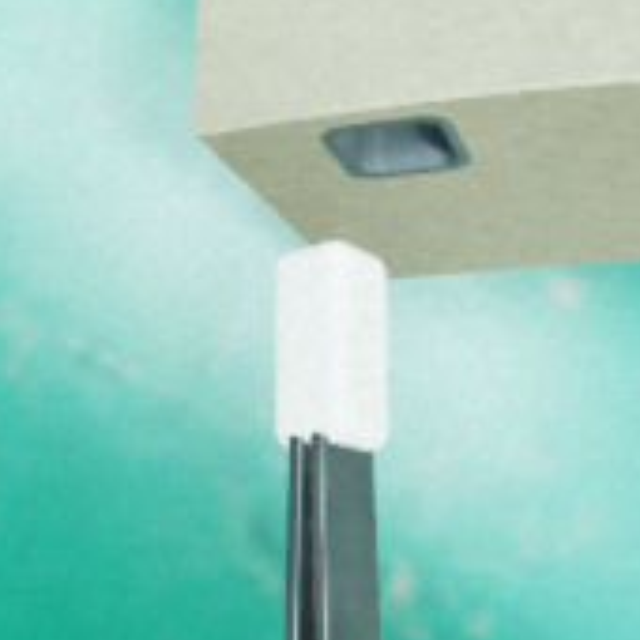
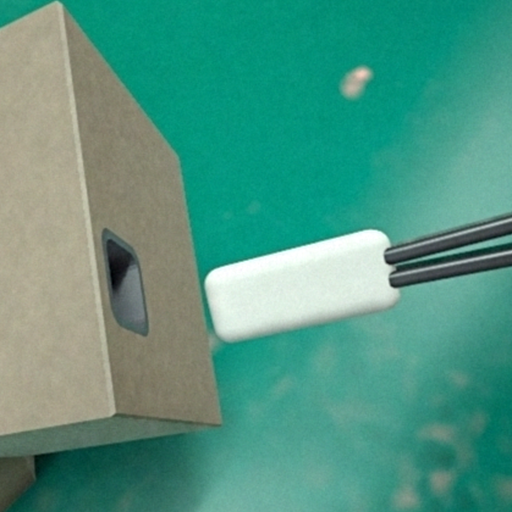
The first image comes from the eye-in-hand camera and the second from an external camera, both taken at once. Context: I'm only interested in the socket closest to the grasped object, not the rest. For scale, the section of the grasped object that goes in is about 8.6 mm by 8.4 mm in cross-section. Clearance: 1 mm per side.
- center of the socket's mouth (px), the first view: (397, 148)
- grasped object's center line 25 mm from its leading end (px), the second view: (458, 250)
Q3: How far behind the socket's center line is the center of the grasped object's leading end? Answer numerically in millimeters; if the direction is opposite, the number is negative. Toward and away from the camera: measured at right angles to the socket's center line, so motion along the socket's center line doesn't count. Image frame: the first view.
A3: -0.4
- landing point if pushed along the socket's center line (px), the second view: (126, 326)
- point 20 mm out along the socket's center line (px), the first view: (400, 343)
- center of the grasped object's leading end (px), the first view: (330, 253)
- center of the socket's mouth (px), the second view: (126, 284)
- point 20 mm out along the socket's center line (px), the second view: (285, 242)
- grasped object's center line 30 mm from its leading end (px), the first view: (332, 569)
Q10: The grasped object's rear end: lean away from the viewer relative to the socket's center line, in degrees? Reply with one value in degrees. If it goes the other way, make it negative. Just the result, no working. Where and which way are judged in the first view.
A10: 1
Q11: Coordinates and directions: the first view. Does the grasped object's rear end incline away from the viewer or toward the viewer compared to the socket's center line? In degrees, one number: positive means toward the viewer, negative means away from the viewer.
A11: -1
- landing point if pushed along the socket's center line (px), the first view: (330, 147)
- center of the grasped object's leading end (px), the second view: (214, 306)
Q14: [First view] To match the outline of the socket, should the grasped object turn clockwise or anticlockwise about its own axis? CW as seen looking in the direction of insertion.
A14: clockwise
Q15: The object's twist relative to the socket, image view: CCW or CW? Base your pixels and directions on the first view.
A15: CCW
